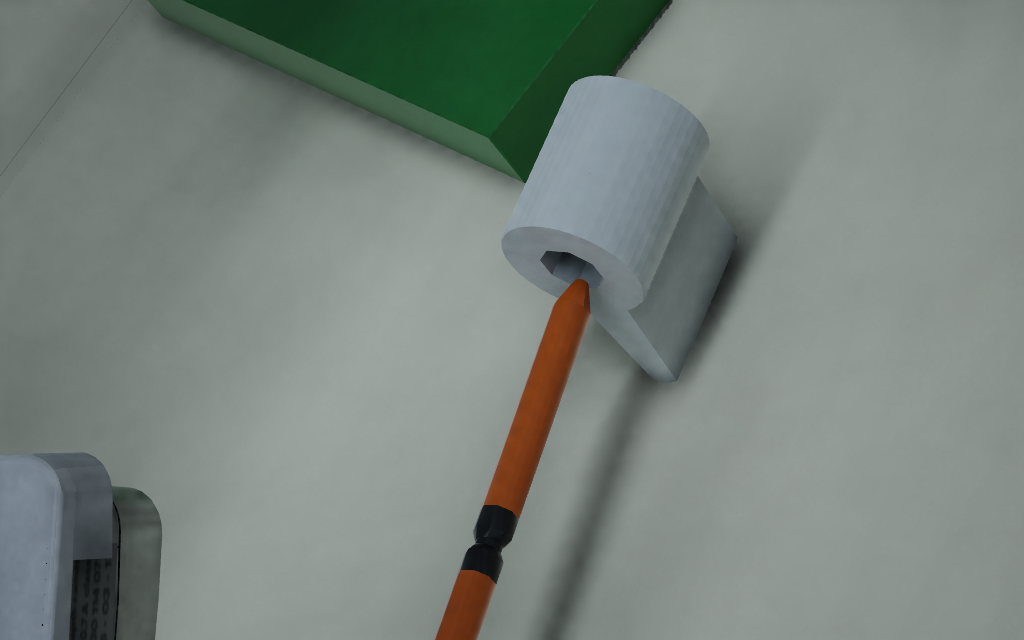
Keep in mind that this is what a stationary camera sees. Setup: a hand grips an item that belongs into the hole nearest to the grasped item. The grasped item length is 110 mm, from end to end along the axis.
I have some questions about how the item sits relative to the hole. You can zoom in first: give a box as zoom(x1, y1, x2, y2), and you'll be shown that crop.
zoom(470, 230, 700, 460)
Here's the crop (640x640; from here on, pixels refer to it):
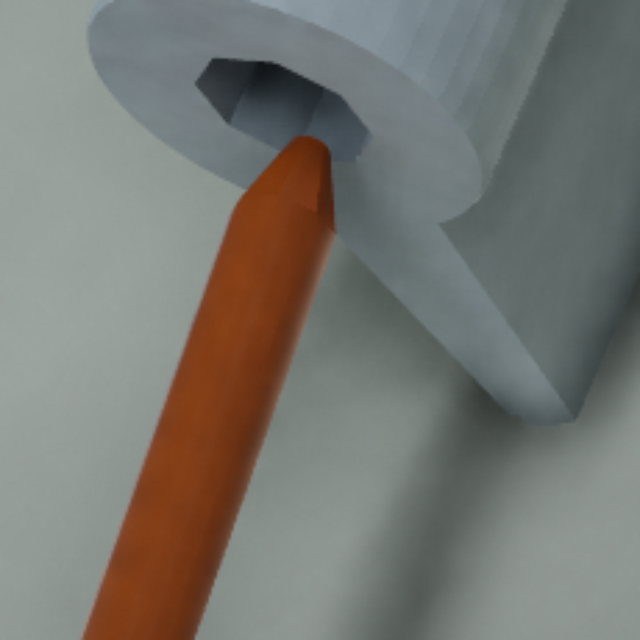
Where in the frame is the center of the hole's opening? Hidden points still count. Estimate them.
[284, 110]
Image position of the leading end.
[310, 147]
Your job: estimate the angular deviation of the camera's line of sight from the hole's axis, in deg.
65
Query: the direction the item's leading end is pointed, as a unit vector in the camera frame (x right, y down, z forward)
[0.30, -0.82, 0.48]
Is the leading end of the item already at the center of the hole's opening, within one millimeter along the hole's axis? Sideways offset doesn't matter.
Yes
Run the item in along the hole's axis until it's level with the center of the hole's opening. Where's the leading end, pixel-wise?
[312, 141]
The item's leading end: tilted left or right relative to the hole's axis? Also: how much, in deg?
4° left
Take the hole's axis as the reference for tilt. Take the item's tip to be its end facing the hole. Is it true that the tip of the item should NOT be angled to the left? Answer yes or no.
yes
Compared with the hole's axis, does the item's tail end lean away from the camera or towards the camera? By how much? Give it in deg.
5° towards
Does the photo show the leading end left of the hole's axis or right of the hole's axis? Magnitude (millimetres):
2.5 mm right
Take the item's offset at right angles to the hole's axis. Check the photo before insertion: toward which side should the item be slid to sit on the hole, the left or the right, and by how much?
The left, 2.5 mm
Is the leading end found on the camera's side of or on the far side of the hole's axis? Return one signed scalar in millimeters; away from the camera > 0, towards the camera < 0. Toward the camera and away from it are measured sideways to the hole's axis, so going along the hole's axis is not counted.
2.6
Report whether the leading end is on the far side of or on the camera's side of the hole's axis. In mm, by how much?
2.6 mm to the far side
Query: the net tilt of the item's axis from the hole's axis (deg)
6
